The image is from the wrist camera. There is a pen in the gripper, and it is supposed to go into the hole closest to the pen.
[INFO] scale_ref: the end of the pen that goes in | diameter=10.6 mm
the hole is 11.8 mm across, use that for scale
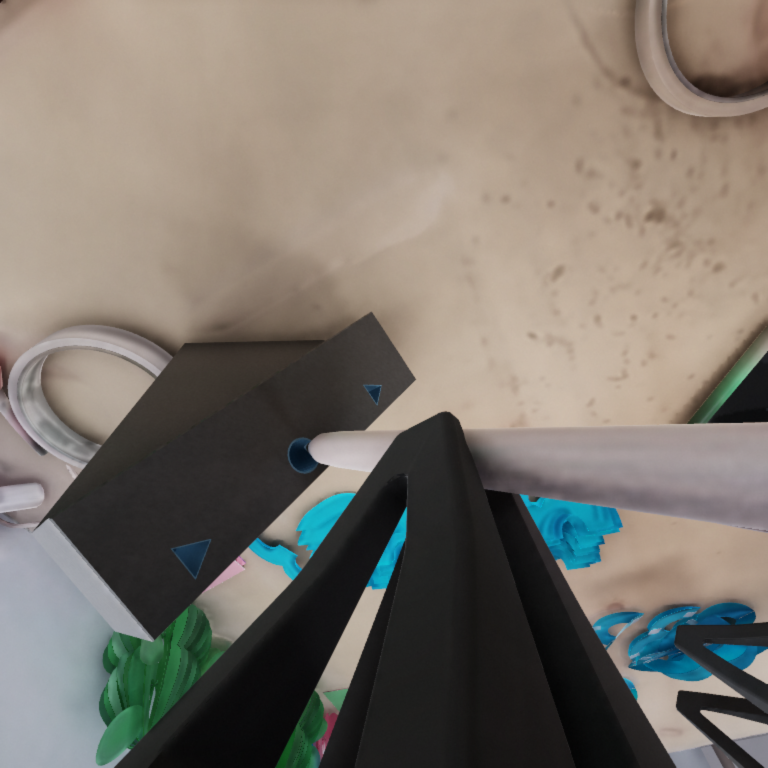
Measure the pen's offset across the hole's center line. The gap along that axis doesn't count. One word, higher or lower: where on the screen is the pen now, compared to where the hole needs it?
higher
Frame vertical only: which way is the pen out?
Toward the top
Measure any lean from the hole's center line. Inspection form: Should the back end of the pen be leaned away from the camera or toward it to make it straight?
The back end should be leaned 15° away from the camera.
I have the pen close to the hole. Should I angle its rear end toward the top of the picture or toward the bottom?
Top
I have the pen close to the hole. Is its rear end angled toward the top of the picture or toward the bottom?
Bottom
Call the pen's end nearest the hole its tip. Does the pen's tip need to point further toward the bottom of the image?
Yes
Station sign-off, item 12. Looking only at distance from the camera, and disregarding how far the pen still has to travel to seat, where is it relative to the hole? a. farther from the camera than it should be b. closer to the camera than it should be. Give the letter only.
a
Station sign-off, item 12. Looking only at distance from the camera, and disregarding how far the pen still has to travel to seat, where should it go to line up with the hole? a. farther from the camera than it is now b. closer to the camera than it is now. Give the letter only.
b
